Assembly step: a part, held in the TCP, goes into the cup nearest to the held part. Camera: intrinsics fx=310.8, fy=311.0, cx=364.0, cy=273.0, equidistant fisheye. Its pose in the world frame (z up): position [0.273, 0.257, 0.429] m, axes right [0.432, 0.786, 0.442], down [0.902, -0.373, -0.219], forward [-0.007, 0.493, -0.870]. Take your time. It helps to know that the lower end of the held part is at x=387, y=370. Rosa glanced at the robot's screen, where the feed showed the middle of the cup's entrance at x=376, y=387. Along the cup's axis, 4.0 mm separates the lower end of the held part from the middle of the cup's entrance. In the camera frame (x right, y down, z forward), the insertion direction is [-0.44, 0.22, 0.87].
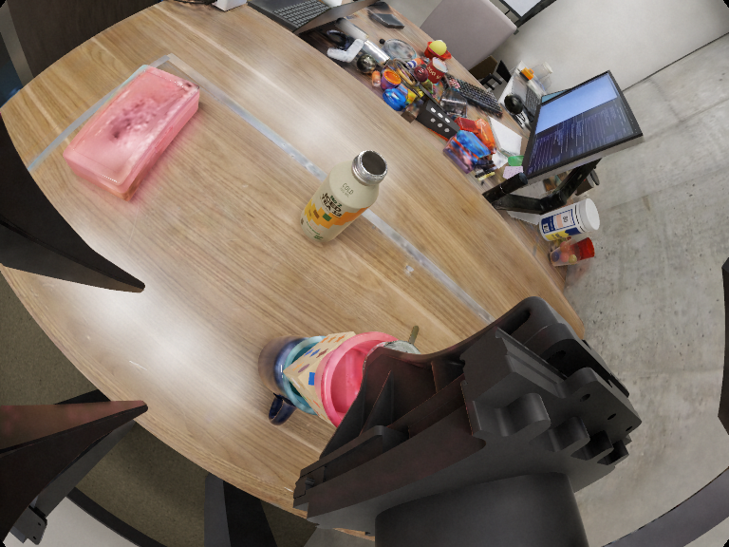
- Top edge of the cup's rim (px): x=383, y=341
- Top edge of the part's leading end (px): x=392, y=342
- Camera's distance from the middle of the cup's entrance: 19.9 cm
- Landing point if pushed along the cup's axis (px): x=384, y=370

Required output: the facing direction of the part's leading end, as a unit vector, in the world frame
[0.00, 0.00, -1.00]

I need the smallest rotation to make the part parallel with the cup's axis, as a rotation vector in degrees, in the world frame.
[0, 0, 0]

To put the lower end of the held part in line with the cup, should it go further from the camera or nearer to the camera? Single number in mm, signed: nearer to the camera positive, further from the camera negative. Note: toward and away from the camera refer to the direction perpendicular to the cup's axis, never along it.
3.8

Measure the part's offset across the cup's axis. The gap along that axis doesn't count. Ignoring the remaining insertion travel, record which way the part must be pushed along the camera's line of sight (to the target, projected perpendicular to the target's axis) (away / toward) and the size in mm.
Toward, 3.8 mm

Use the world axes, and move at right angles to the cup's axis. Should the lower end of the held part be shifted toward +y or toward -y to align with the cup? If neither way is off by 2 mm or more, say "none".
-y
